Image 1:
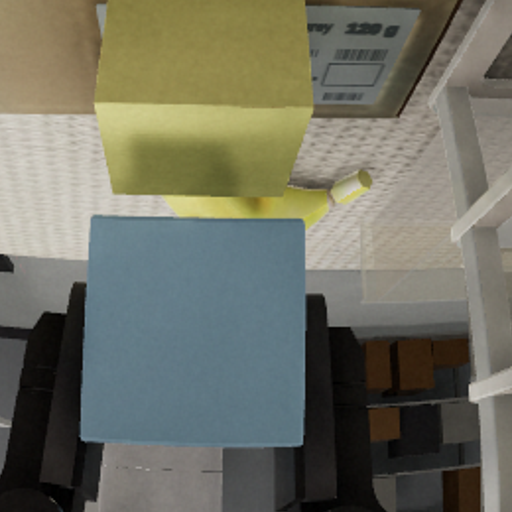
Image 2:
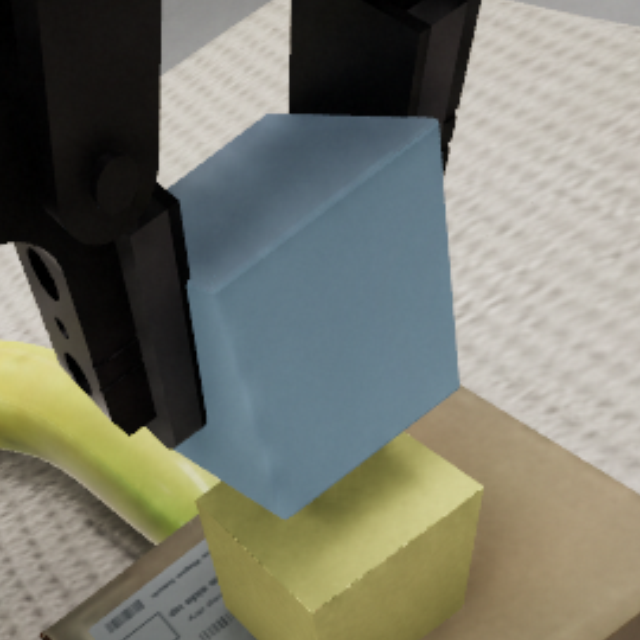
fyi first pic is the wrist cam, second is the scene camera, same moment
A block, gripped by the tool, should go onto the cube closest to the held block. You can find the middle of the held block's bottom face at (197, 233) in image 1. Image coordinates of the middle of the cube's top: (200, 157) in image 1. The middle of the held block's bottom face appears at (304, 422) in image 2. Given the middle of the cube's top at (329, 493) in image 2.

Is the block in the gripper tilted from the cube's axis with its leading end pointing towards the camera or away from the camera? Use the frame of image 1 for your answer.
Towards
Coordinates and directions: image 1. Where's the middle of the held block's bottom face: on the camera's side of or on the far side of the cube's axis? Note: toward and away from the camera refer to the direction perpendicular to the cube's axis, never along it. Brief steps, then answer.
Image 1: leading end at (197, 233), cube at (200, 157)
Image 2: leading end at (304, 422), cube at (329, 493)
Let g be the gap along the axis, d the offset away from image 1's camera, and s the offset to the right in image 1
s ≈ -0.4 mm
In image 1 it looks 13.6 mm out along the axis: 0.89 g + 0.46 d = 13.6
In image 2 it looks -2.9 mm across the axis (right is positive): -0.6 d - 0.8 s = -2.9
Solving: g = 12.5 mm, d = 5.4 mm
Answer: Far side
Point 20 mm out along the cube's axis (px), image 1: (199, 263)
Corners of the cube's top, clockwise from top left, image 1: (92, 102), (315, 108), (284, 199), (111, 194)
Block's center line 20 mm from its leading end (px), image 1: (194, 344)
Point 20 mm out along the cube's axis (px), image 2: (320, 402)
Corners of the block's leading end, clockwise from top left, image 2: (171, 450), (318, 338), (463, 388), (286, 523)
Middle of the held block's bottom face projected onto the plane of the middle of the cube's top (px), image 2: (310, 476)
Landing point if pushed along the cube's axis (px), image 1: (198, 171)
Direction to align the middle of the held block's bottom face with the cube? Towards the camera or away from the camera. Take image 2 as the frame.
Towards
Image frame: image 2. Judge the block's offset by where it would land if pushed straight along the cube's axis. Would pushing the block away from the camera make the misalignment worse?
Yes
